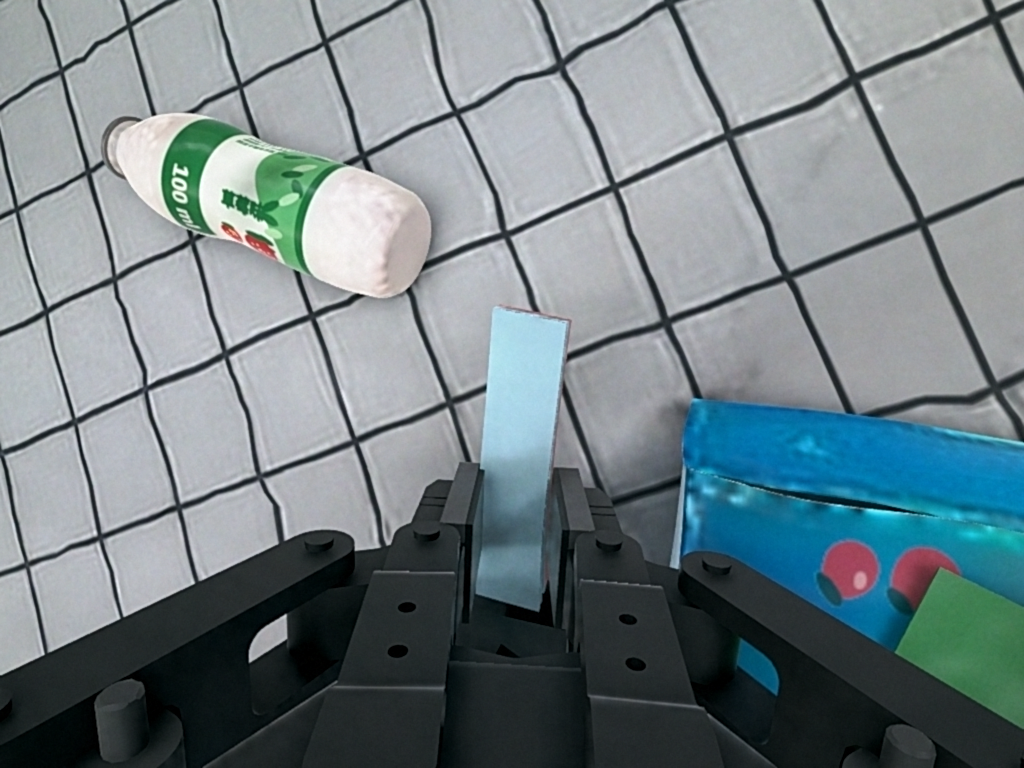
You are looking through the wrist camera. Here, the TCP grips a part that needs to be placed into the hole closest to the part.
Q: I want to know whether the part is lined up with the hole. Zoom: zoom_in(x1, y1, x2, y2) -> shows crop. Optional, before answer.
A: zoom_in(370, 280, 780, 690)
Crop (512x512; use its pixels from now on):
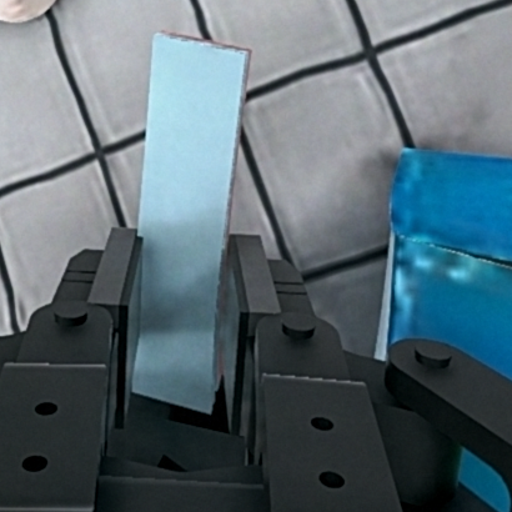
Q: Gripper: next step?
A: Tilt the part's tail end 12 degrees away from the camera, pivoting on its leading end. Move the part 6.6 mm right and 3.5 mm toward the camera. Then guide it straight in.
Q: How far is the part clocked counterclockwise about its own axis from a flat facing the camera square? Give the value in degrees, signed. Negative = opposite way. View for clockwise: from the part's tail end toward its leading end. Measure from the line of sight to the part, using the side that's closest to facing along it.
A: -15
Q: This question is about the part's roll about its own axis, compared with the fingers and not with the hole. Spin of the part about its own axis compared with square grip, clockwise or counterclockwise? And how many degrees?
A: Clockwise, 17 degrees
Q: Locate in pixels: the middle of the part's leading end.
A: (180,377)
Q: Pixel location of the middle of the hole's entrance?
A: (208,405)
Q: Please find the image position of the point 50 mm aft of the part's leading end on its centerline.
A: (194,171)
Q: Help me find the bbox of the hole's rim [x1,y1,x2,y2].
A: [152, 376, 261, 437]
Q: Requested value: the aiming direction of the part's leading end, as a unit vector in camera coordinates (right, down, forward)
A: [-0.05, 0.91, 0.41]
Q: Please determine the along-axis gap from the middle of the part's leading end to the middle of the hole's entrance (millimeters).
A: 3.6 mm
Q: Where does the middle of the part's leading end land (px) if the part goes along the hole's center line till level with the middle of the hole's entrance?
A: (179,393)
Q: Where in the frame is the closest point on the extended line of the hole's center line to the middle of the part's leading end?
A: (210,389)
